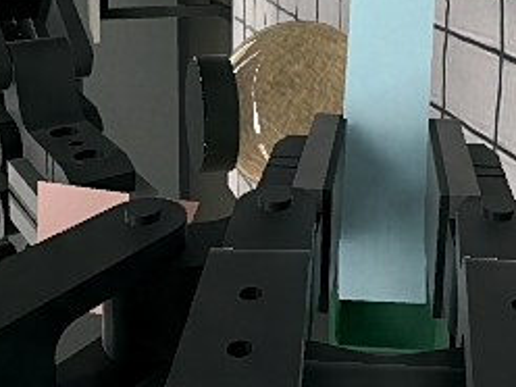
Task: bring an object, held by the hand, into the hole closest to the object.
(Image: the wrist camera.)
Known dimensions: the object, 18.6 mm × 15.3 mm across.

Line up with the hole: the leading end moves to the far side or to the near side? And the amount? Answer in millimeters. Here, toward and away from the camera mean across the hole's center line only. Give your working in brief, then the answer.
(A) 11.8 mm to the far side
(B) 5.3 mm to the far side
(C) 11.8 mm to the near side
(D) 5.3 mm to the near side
Leading end at (379, 285), hole at (391, 315)
Gap along the axis ≈ 10.3 mm
Pushed straight in, it lands at (376, 330)
Its miss has a component of 15.6 px to the near side
Scale that way ≈ 2.96 px/mm
Offset = 15.6 / 2.96 = 5.3 mm
=> B

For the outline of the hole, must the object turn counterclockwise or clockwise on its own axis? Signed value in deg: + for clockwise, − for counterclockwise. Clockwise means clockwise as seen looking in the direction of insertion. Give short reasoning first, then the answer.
Across its leading end, its midline runs from (336, 283) to (422, 287)
Matched to the hole, that would run from (336, 283) to (422, 287)
So it's rolled about 0°
=> 0

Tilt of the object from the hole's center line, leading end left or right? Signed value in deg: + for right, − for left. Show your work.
Leading end at (379, 285)
50 mm back along its center line: (392, 43)
If it were straight, that would be at (394, 52)
The difference has a component of 2.6 px left
At about 5.0 px/mm, that's 2.6 / 5.0 = 0.5 mm
Its tail end leans asin(0.5 / 50) = 1° that way, so its leading end points right
=> 1

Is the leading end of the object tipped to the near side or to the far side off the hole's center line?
near side
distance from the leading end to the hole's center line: 6.0 mm
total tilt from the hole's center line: 11°
